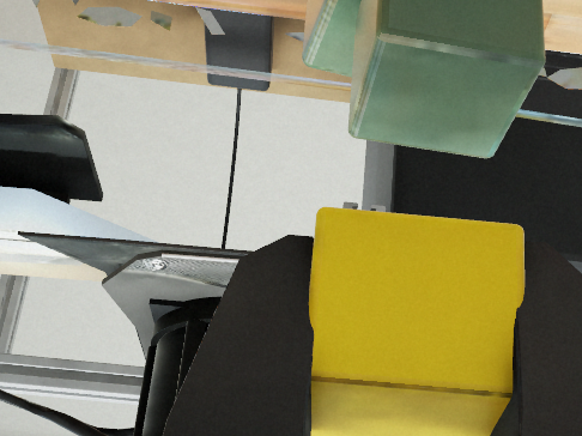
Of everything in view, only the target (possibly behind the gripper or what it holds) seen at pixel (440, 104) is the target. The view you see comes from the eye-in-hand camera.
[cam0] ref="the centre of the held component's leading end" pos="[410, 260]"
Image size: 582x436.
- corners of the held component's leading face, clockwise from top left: [317, 202], [526, 222], [487, 307], [312, 291]
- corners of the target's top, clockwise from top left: [377, 33], [549, 63], [492, 163], [346, 140]
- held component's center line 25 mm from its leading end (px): [403, 413]
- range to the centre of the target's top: 16.4 cm
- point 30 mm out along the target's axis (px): [436, 255]
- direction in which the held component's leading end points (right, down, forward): [0.07, -0.90, 0.44]
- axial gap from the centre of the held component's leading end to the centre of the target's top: 33 mm
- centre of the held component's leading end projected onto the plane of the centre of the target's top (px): [417, 90]
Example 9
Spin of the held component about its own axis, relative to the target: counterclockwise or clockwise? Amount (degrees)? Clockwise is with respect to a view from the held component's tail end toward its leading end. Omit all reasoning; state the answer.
counterclockwise, 6 deg
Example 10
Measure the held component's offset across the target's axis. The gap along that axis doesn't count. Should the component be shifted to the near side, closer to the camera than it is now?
No
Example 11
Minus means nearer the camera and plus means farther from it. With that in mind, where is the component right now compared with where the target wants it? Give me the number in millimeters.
-4 mm
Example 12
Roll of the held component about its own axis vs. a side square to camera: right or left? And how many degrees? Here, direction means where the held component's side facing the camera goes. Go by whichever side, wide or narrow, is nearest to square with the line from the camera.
right, 6 deg
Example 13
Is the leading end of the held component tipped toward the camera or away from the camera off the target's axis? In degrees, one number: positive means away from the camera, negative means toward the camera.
0
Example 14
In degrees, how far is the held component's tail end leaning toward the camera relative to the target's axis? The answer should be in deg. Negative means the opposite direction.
0
